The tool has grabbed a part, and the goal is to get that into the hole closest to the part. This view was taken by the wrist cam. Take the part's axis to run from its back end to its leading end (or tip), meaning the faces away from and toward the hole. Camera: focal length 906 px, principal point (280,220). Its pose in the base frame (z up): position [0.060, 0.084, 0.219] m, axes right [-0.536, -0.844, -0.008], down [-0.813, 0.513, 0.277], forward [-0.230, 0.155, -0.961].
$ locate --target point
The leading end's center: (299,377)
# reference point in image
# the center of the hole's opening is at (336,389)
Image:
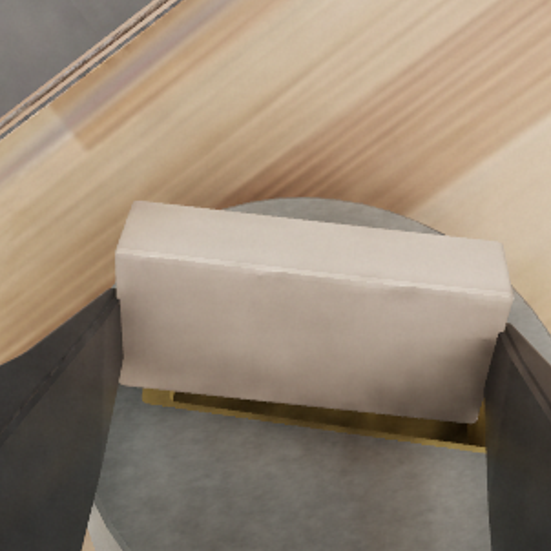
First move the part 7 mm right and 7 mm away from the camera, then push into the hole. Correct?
Not yet. Tilt the part's back end 7.0° right and 12.8° toward the camera, pivoting on its leading end. Then make that move, and slide it straight in.
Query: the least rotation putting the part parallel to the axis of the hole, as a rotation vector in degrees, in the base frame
[-8, -12, -4]
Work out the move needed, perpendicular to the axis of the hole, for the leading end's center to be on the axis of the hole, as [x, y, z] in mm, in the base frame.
[-3.2, -8.3, -4.7]
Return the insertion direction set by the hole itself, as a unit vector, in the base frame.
[-0.62, 0.56, -0.55]
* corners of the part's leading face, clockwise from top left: (134,330), (468,367), (476,428), (117,387)
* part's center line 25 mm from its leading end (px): (314,262)
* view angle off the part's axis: 44.8°
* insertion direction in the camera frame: [-0.13, 0.63, 0.76]
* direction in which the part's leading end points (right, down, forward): [-0.08, 0.81, 0.58]
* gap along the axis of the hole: 12 mm
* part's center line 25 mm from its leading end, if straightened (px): (324,292)
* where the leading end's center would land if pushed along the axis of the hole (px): (289,410)
